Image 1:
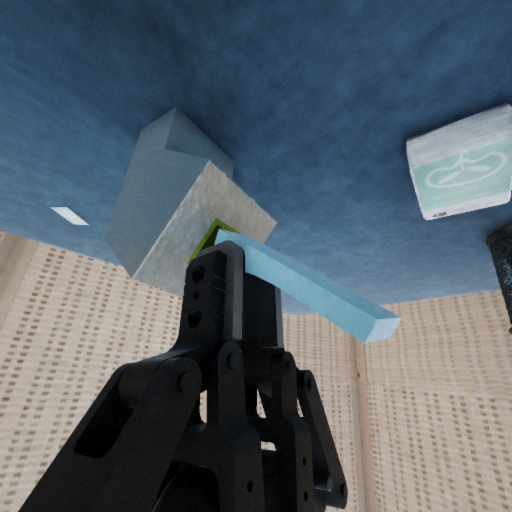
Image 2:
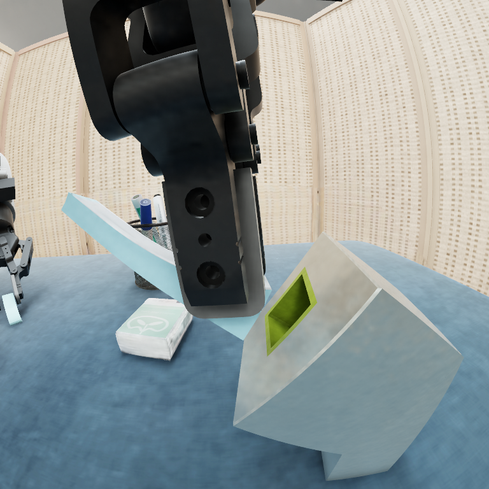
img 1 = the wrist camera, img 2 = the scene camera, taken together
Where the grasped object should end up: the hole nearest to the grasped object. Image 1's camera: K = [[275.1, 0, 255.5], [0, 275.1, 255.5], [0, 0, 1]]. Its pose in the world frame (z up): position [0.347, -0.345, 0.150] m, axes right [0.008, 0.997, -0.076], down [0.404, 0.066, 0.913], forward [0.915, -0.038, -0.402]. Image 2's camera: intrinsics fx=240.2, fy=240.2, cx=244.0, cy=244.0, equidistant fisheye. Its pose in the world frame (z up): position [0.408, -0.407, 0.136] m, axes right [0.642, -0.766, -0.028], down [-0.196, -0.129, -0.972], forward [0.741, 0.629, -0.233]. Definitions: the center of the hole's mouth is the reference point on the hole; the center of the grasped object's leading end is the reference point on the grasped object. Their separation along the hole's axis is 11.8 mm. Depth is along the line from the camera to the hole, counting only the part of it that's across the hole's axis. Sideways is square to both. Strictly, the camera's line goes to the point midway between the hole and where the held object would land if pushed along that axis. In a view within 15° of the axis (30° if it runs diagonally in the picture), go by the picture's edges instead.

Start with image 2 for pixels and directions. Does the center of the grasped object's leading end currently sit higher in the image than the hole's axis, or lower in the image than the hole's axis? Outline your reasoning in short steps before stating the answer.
Leading end at (255, 308), hole at (286, 310)
Gap along the axis ≈ 11.8 mm
Pushed straight in, it lands at (283, 324)
Its miss has a component of 13.8 px toward the bottom of the picture
Scale that way ≈ 2.77 px/mm
Offset = 13.8 / 2.77 = 5.0 mm
Final answer: Lower
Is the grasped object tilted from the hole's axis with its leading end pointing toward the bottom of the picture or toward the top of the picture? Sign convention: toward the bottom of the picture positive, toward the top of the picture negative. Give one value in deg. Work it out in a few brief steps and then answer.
Leading end at (255, 308)
50 mm back along its center line: (131, 231)
If it were straight, that would be at (131, 228)
The difference has a component of 2.4 px toward the bottom of the picture
At about 2.93 px/mm, that's 2.4 / 2.93 = 0.8 mm
Its back end leans asin(0.8 / 50) = 1° that way, so its leading end points toward the top of the picture
Final answer: -1
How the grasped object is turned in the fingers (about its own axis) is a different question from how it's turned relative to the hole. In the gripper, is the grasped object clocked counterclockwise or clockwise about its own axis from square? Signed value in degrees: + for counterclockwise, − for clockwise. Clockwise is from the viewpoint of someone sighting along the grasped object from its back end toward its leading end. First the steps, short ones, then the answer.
Across its leading end, its midline runs from (241, 330) to (270, 285)
Square in the fingers, that would run from (241, 328) to (271, 287)
So it's rolled about 11° counterclockwise
Final answer: 11
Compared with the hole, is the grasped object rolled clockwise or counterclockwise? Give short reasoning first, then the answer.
Across its leading end, its midline runs from (241, 330) to (270, 285)
Matched to the hole, that would run from (241, 327) to (271, 288)
So it's rolled about 14° counterclockwise
Final answer: Counterclockwise
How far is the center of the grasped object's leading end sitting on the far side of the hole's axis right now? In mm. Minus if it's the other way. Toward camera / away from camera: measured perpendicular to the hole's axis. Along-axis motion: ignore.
-4.7
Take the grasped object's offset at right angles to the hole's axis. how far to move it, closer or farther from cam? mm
farther, 4.7 mm
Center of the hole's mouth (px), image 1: (221, 251)
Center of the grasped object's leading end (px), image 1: (228, 250)
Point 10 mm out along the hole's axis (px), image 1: (232, 258)
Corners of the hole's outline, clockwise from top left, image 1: (218, 221), (247, 242), (224, 278), (192, 262)
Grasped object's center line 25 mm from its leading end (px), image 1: (263, 271)
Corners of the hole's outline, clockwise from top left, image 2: (301, 273), (312, 302), (268, 350), (267, 315)
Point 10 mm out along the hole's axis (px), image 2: (264, 297)
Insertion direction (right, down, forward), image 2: [0.84, 0.54, 0.09]
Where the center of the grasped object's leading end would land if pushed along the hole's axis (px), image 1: (215, 242)
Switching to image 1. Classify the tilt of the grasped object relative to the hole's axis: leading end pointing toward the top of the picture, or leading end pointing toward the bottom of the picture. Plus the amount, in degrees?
1 deg down
